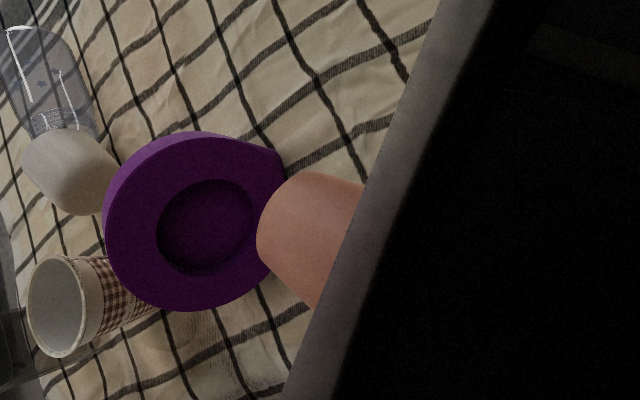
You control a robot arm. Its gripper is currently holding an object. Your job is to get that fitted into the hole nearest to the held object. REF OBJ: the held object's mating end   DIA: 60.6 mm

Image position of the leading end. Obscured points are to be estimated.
(296, 219)
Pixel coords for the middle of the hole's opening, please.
(212, 229)
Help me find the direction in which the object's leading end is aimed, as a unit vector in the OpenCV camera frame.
[-0.73, -0.37, 0.57]
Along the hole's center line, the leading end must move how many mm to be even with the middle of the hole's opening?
41 mm
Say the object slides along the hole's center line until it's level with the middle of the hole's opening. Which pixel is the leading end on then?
(264, 198)
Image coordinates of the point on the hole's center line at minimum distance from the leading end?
(237, 257)
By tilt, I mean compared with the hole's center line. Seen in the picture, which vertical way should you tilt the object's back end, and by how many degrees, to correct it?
Up, 9°
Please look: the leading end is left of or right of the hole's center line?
Right
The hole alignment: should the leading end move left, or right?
Left
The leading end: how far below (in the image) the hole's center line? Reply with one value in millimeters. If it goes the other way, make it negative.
-13
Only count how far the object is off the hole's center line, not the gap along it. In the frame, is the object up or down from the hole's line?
It's up from the line in the frame.
